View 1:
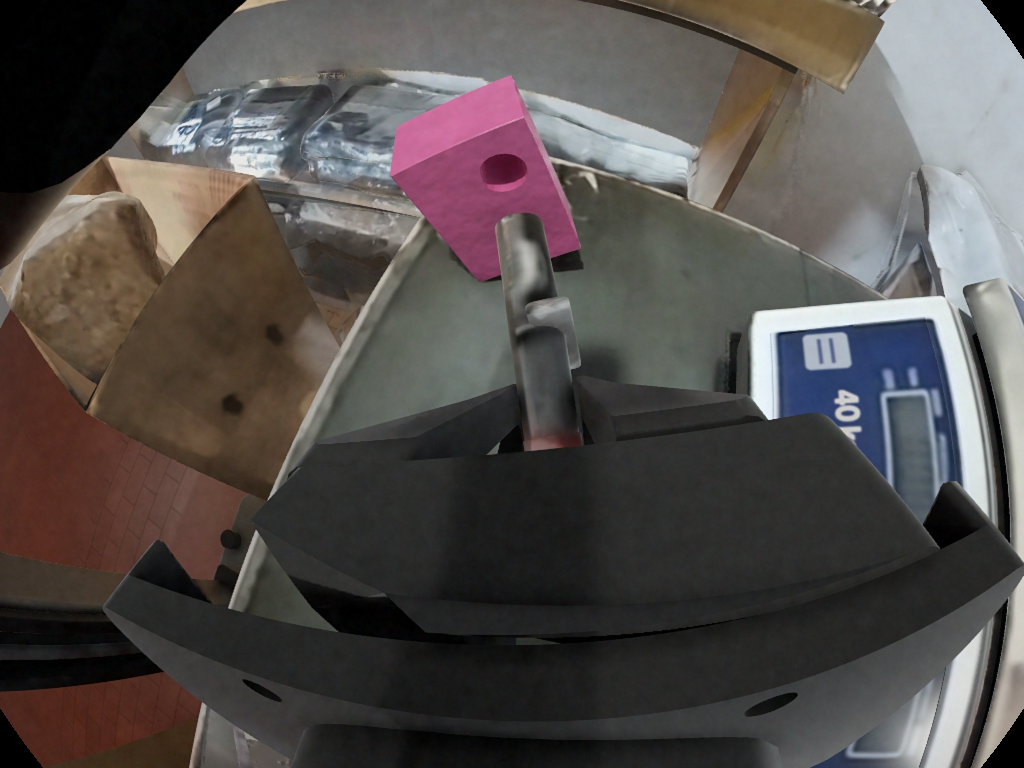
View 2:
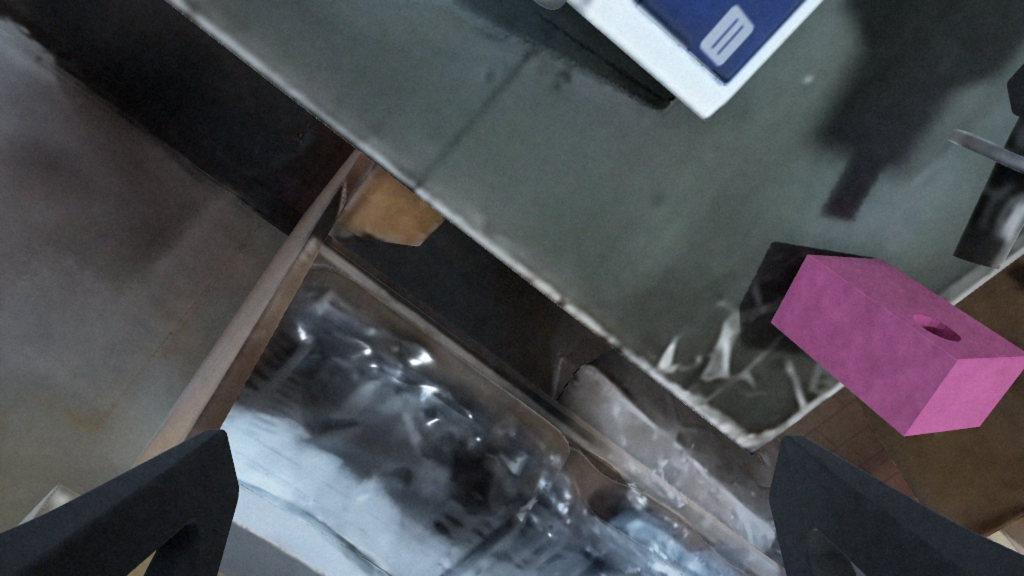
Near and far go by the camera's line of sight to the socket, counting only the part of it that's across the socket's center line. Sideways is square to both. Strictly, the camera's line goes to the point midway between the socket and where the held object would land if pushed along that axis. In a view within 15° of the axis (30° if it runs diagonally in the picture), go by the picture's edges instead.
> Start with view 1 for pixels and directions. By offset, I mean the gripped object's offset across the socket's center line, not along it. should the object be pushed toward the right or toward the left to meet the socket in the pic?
toward the left
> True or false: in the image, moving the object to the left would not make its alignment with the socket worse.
True
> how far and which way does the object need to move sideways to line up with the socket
2 mm left
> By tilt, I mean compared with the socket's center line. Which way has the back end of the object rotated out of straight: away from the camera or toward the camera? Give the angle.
Away from the camera, 9.9°
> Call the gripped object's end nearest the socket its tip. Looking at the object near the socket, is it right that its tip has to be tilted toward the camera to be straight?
No
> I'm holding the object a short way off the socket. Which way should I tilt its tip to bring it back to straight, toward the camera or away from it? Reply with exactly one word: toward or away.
away
